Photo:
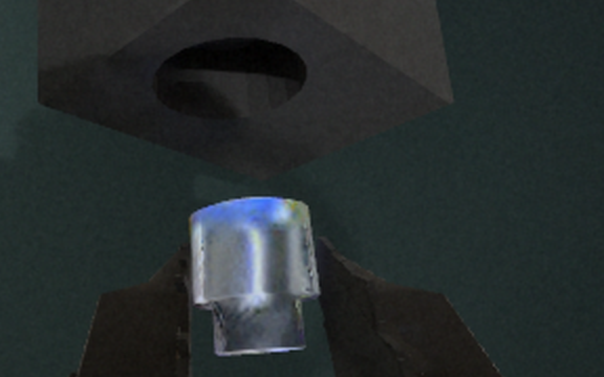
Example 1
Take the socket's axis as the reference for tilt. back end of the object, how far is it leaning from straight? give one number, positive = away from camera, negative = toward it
+4.8°
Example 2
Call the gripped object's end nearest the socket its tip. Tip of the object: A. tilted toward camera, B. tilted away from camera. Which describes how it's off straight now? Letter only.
A
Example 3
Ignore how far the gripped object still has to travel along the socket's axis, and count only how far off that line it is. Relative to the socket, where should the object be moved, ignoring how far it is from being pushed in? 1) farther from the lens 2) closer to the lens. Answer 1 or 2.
2
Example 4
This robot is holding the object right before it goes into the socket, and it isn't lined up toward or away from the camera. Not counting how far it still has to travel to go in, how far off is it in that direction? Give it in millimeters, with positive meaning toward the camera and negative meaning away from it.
-9.5 mm
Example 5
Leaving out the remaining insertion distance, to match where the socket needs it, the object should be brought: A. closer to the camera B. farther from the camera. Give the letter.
A
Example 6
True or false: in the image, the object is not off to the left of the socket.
True
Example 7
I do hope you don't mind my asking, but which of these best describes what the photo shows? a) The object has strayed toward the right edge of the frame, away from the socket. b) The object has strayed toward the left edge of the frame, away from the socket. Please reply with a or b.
a
